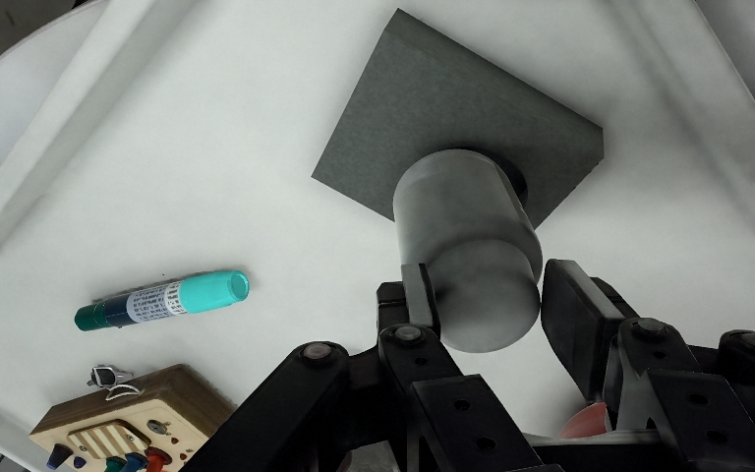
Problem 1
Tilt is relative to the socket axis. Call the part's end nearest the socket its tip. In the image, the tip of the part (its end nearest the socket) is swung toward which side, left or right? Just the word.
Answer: left
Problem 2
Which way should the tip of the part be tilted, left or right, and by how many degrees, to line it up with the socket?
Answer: Right, 14.7 degrees
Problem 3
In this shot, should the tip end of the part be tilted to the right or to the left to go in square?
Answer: It should be tilted to the right.
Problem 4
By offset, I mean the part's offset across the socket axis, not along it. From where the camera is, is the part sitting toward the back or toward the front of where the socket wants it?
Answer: front
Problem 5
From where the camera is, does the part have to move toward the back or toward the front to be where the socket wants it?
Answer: back
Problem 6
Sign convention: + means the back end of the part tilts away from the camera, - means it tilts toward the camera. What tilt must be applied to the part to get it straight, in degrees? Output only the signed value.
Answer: +14.2
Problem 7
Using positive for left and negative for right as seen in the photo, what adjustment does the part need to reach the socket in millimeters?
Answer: -6.1 mm
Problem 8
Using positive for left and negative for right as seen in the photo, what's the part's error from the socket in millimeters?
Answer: +6.1 mm
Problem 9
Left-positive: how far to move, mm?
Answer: -6.1 mm
